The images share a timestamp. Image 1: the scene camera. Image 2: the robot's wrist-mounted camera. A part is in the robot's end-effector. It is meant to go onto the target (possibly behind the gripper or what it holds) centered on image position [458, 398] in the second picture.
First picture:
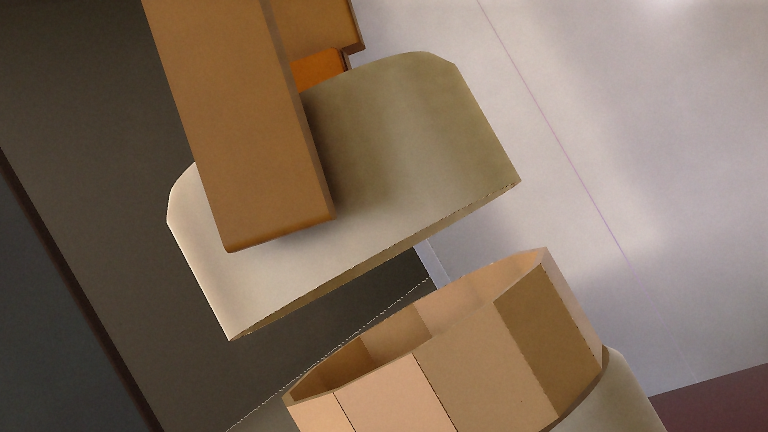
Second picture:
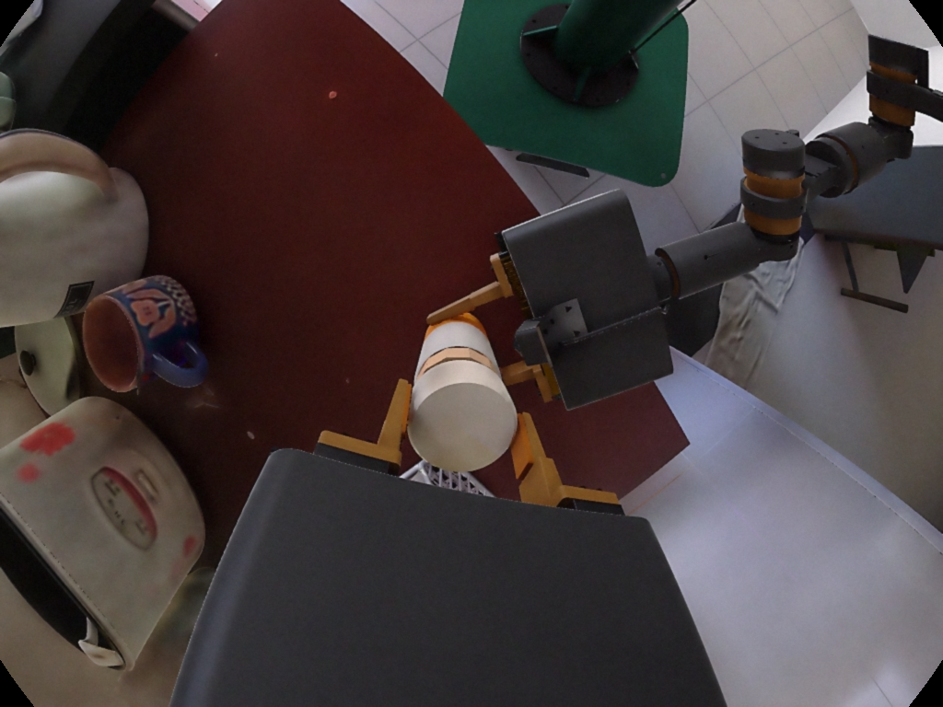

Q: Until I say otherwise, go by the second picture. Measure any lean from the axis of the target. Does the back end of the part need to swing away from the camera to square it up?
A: No
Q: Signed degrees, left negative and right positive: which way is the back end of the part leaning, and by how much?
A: +4°
